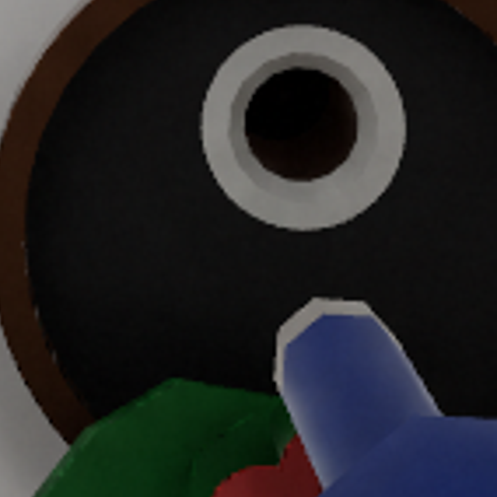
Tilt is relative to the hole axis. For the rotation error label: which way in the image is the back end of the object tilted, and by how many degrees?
Right, 3.7°
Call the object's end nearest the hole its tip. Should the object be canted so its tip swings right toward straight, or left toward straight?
Right
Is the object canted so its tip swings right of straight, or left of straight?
Left
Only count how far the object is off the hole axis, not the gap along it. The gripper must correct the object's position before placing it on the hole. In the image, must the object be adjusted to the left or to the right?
To the right
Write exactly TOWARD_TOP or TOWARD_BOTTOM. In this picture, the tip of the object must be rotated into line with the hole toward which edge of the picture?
TOWARD_BOTTOM
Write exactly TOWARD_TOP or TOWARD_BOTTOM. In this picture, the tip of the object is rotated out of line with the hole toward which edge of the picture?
TOWARD_TOP
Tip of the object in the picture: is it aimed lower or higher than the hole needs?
higher
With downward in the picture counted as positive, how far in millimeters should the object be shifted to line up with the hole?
-9 mm
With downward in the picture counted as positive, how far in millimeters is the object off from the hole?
+9 mm
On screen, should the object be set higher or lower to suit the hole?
higher
